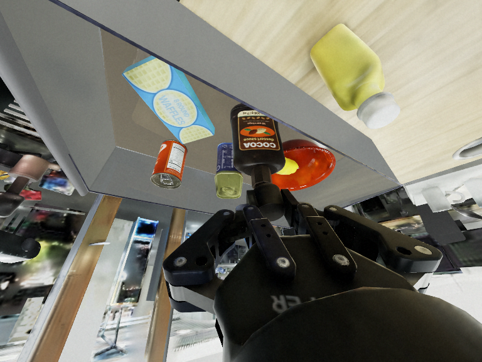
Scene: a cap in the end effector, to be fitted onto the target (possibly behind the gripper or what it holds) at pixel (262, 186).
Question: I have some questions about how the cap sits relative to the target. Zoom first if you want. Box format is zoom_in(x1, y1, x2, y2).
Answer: zoom_in(230, 130, 330, 230)
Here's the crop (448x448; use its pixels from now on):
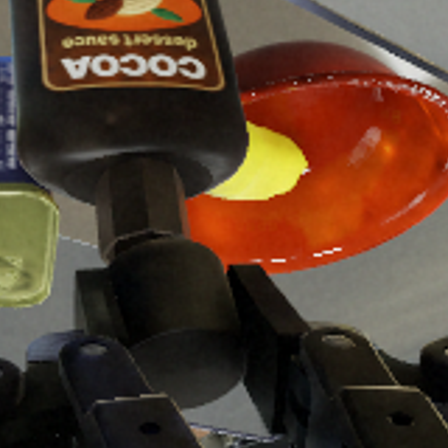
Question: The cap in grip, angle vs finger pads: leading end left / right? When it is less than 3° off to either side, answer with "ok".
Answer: ok
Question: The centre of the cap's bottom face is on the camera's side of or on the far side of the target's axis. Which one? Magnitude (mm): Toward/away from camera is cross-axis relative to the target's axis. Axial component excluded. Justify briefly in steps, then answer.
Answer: Leading end at (161, 283), target at (146, 254)
Gap along the axis ≈ 17.9 mm
Pushed straight on, it lands at (153, 220)
Its miss has a component of 33.2 px towards the camera
Scale that way ≈ 2.01 px/mm
Offset = 33.2 / 2.01 = 16.5 mm
Answer: camera's side, 16.5 mm
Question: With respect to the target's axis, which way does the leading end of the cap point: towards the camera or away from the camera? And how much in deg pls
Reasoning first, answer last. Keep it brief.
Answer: If it were straight, the cap would be seen about 62° from end-on
It's seen about 48° from end-on
Its tail end leans 62 - 48 = 14° towards the camera, so its leading end points away from the camera
Answer: away, 14°
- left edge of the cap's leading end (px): (97, 293)
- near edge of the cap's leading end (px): (154, 237)
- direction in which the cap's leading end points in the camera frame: [-0.04, -0.68, 0.73]
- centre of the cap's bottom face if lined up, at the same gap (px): (153, 314)
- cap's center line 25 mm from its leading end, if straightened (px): (174, 384)
